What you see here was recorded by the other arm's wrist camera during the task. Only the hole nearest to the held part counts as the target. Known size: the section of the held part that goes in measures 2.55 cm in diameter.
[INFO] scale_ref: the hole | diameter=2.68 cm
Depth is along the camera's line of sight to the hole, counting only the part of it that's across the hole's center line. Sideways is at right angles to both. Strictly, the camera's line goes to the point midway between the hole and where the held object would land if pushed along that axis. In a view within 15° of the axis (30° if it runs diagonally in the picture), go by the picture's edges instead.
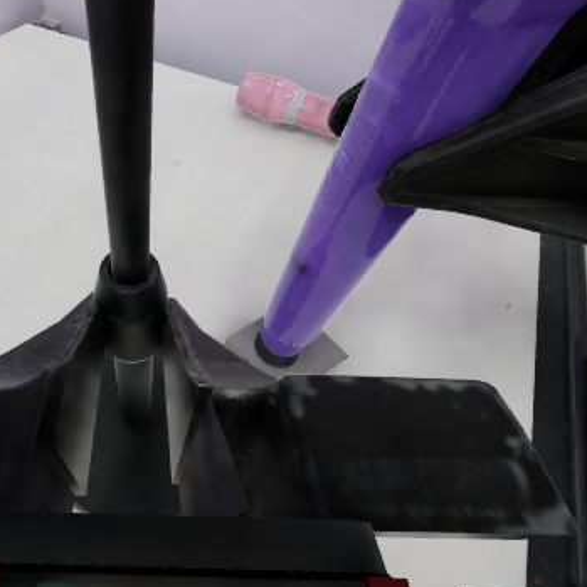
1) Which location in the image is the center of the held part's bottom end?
(281,338)
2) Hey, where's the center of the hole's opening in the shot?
(276,347)
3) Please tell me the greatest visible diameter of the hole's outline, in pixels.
47 px
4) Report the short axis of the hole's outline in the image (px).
37 px
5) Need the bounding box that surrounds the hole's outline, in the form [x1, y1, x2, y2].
[254, 328, 298, 367]
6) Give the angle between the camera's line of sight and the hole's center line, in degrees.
32 degrees
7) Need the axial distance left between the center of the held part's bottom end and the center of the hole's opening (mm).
4.3 mm
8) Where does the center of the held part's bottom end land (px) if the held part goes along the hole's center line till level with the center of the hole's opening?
(279,341)
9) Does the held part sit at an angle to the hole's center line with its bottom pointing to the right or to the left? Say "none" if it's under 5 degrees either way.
none
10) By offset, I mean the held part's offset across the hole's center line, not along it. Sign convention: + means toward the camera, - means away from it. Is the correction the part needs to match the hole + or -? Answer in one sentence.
The correction is +.
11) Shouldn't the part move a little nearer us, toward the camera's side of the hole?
Yes
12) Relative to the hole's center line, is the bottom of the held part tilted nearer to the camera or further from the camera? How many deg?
0 degrees
